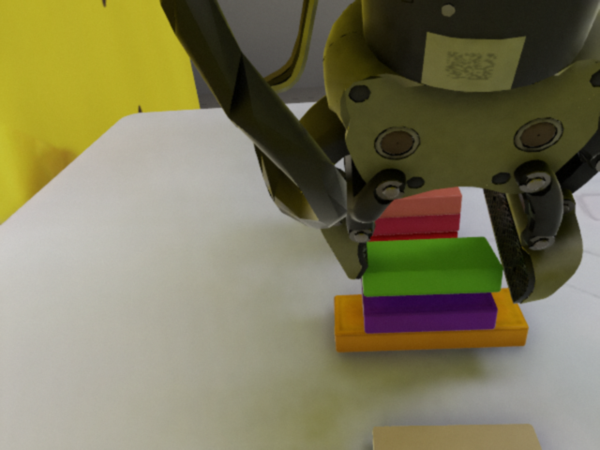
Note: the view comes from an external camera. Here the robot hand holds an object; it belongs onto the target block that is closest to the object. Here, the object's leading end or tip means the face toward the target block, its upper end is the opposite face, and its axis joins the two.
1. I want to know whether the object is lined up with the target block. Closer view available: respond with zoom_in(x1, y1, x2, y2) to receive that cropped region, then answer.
zoom_in(330, 150, 560, 380)
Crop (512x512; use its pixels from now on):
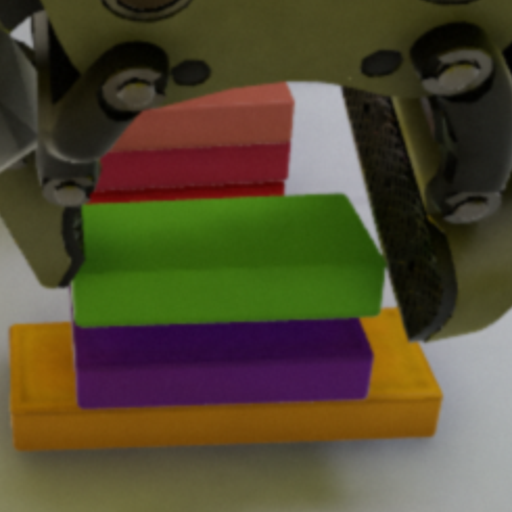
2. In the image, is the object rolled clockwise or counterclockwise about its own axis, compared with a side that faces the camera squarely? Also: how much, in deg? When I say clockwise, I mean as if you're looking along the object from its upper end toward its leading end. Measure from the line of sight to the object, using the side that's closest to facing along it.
Counterclockwise, 10 deg
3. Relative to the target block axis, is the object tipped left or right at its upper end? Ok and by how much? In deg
Left, 1 deg
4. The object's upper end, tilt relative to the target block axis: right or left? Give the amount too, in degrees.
Left, 1 deg
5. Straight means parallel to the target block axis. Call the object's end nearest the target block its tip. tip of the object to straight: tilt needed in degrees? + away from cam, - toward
+6°
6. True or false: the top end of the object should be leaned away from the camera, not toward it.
False
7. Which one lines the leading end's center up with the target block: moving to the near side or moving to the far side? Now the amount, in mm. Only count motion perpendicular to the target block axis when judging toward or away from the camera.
Far side, 0.2 mm
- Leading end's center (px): [214, 284]
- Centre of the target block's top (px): [212, 314]
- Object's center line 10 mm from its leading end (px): [215, 243]
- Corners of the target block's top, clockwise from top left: [67, 277], [340, 264], [378, 356], [74, 367]
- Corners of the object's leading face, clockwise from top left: [67, 254], [341, 242], [382, 319], [74, 329]
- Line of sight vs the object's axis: 58 deg
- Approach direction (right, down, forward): [0.10, 0.84, 0.53]
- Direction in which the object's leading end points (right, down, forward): [0.08, 0.90, 0.44]
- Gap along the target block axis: 8.2 mm
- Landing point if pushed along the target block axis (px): [212, 314]
